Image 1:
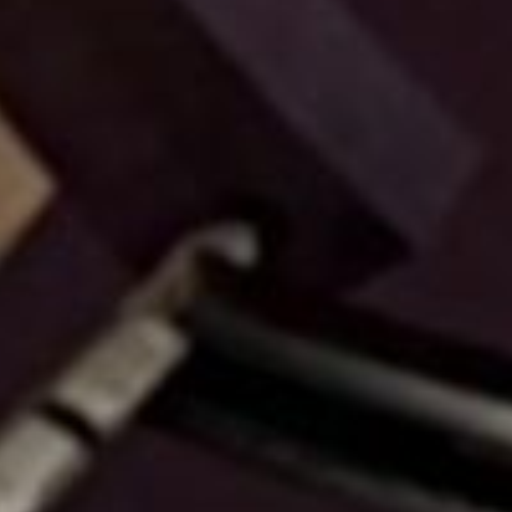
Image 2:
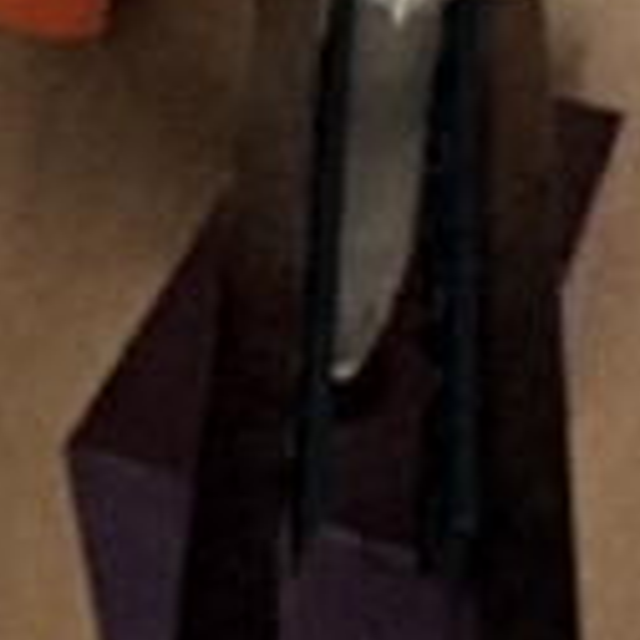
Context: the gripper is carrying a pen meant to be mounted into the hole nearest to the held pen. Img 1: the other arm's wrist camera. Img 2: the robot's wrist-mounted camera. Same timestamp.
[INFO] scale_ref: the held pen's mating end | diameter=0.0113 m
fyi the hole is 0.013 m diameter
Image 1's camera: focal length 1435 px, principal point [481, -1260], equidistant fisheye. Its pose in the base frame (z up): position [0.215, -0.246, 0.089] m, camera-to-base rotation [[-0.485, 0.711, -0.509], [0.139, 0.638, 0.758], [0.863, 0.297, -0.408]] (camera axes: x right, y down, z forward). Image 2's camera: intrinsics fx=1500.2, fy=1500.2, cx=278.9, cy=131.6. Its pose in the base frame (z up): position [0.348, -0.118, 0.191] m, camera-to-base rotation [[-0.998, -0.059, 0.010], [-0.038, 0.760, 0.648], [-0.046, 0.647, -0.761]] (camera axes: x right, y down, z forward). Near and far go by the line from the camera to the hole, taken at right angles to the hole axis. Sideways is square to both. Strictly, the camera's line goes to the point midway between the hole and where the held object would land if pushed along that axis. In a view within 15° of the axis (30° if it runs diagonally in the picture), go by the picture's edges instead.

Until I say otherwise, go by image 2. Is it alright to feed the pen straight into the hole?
Not yet. Swing the pen's back end 4.8° to the left and 3.2° away from the viewer, pivoting on its leading end. Then slide it straight in.
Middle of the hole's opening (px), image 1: [249, 226]
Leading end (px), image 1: [243, 228]
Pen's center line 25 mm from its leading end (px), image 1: [208, 269]
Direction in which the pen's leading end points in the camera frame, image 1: [0.08, 0.64, 0.77]
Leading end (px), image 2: [340, 366]
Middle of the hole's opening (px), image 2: [340, 379]
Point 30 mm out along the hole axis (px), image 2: [341, 201]
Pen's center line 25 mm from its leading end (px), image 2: [360, 228]
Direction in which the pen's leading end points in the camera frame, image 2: [-0.06, 0.72, 0.69]
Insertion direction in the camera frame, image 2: [0.02, 0.76, 0.65]
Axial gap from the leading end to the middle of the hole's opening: 2 mm
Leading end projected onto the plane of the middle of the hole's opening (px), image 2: [340, 376]
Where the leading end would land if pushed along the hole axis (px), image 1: [247, 225]
